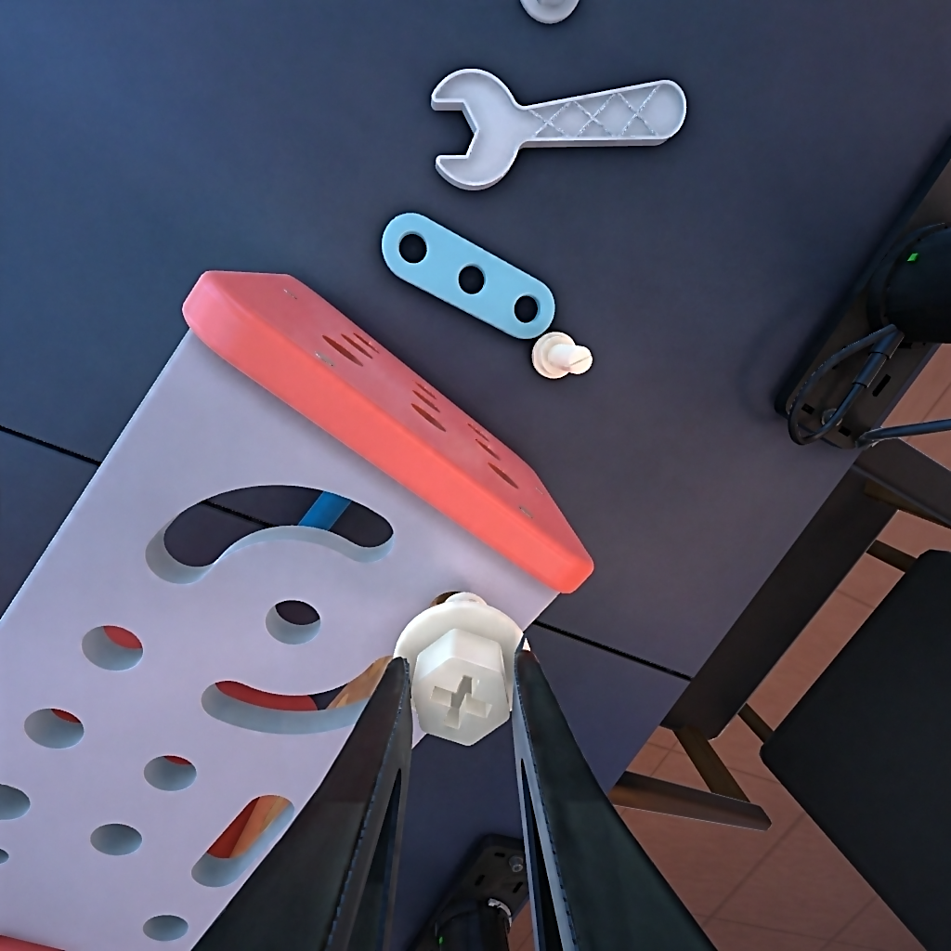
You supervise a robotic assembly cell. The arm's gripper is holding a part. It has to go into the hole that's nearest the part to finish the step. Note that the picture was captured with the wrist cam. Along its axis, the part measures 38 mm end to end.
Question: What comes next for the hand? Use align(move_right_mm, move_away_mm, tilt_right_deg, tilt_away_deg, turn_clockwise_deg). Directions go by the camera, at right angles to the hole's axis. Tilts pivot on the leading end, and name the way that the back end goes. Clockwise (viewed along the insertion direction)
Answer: align(-3.5, 3.6, 6, 7, 0)

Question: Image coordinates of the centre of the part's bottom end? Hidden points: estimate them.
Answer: (463,610)

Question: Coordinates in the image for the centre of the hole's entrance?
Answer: (452,613)

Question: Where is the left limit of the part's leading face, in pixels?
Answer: (442,612)

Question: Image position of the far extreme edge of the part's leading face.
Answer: (466,629)

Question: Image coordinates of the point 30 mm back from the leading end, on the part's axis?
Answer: (460,677)

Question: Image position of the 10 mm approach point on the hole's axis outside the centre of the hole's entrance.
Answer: (455,634)

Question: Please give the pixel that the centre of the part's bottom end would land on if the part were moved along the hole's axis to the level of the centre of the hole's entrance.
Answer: (462,601)
